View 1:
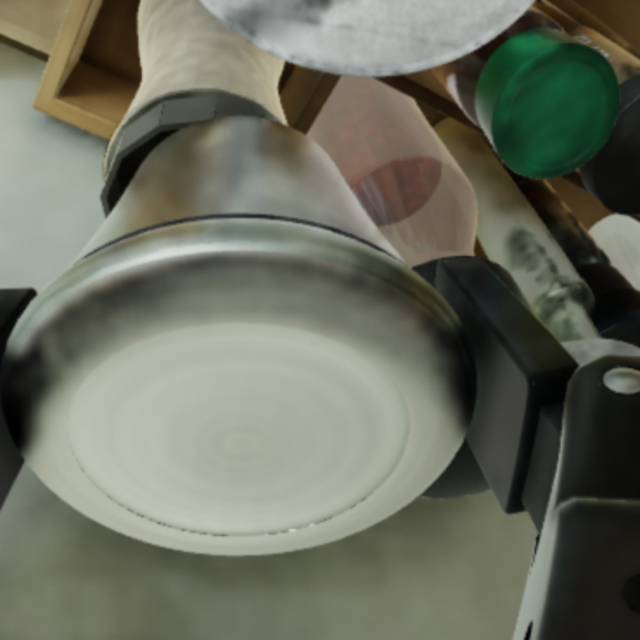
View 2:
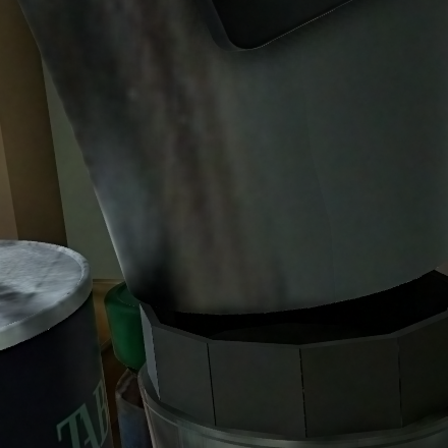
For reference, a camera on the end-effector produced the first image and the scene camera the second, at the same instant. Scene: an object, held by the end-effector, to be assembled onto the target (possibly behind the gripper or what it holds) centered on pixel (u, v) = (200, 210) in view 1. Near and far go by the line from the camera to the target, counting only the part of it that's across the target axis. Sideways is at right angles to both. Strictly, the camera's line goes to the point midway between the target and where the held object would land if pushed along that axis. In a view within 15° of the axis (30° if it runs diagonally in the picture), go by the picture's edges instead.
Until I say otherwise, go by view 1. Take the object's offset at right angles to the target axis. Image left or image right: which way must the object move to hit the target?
Image left
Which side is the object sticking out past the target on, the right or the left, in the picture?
right
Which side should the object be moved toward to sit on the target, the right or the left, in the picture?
left
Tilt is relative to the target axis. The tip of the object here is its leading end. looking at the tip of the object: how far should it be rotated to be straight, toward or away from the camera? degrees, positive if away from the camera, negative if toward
-5°
